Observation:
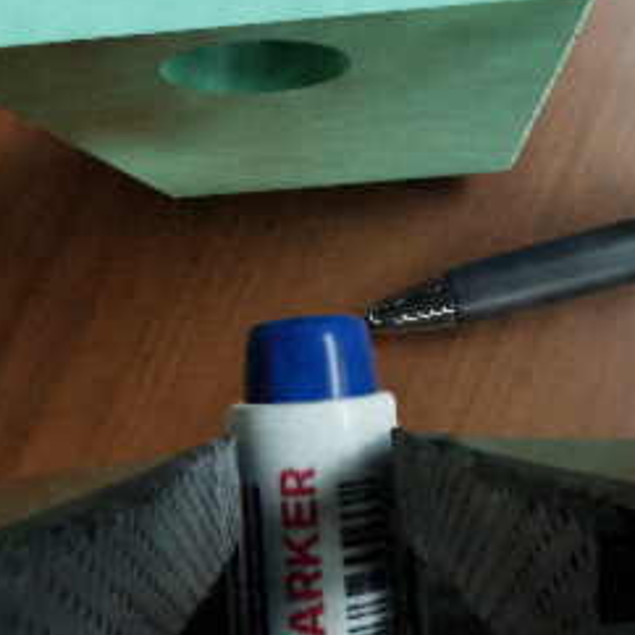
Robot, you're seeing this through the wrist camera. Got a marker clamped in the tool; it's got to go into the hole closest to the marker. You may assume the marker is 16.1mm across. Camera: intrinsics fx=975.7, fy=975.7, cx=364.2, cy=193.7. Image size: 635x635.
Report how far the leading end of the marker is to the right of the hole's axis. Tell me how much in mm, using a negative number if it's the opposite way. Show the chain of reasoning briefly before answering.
Leading end at [305, 317], hole at [257, 69]
Gap along the axis ≈ 24.6 mm
Pushed straight in, it lands at [289, 73]
Its miss has a component of 32.2 px to the right
Scale that way ≈ 10.02 px/mm
Offset = 32.2 / 10.02 = 3.2 mm
=> 3.2
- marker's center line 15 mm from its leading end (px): [316, 475]
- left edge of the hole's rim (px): [160, 74]
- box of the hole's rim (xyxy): [160, 40, 352, 93]
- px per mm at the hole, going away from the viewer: 2.8
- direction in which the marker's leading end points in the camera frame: [-0.08, -0.99, 0.15]
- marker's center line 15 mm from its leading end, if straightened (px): [315, 475]
